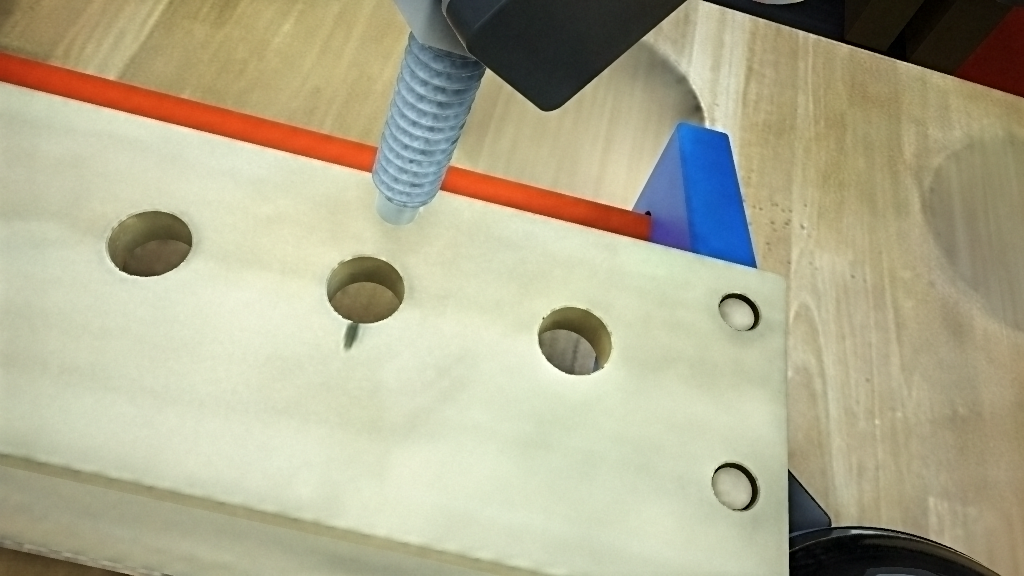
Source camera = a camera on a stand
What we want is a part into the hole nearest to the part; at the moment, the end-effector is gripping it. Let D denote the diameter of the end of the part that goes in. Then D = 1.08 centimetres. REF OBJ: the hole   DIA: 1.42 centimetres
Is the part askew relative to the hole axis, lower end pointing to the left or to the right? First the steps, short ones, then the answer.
Lower end at [396, 210]
30 mm back along its center line: [440, 75]
If it were straight, that would be at [406, 81]
The difference has a component of 34.4 px to the right
At about 7.42 px/mm, that's 34.4 / 7.42 = 4.6 mm
Its back end leans asin(4.6 / 30) = 9° that way, so its lower end points to the left
Final answer: left
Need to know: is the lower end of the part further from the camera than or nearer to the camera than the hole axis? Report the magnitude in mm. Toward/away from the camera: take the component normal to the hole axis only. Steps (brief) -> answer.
Lower end at [396, 210], hole at [366, 288]
Gap along the axis ≈ 21.0 mm
Pushed straight in, it lands at [391, 273]
Its miss has a component of 16.1 px further from the camera
Scale that way ≈ 4.59 px/mm
Offset = 16.1 / 4.59 = 3.5 mm
Final answer: further, 3.5 mm
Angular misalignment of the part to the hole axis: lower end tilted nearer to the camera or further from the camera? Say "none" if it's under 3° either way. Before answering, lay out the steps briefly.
Lower end at [396, 210]
30 mm back along its center line: [440, 75]
If it were straight, that would be at [406, 81]
The difference has a component of 11.2 px further from the camera
At about 5.43 px/mm, that's 11.2 / 5.43 = 2.1 mm
Its back end leans asin(2.1 / 30) = 4° that way, so its lower end points nearer to the camera
Final answer: nearer
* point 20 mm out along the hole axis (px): [367, 229]
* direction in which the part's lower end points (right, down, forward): [-0.32, 0.54, 0.78]
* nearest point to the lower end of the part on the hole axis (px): [367, 225]
